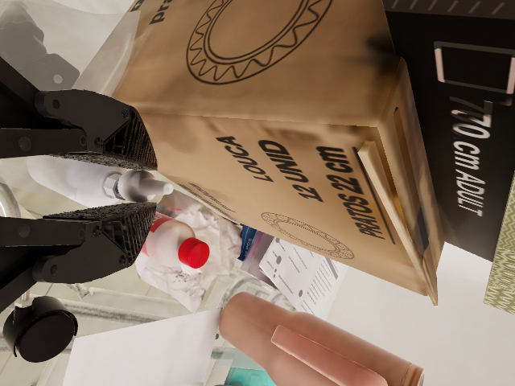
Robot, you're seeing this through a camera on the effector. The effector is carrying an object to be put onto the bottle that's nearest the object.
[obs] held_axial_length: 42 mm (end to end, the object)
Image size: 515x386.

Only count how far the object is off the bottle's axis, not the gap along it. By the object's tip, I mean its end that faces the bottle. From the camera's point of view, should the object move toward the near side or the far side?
Toward the near side.

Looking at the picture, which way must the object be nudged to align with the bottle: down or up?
Down

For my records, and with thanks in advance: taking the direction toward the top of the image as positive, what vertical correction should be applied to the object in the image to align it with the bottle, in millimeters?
-3.2 mm

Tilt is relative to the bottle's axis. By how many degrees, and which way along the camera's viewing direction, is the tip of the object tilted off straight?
8° away from the camera

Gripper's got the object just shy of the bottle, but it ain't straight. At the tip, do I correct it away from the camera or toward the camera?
Toward

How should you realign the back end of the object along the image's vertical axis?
Tilt it down
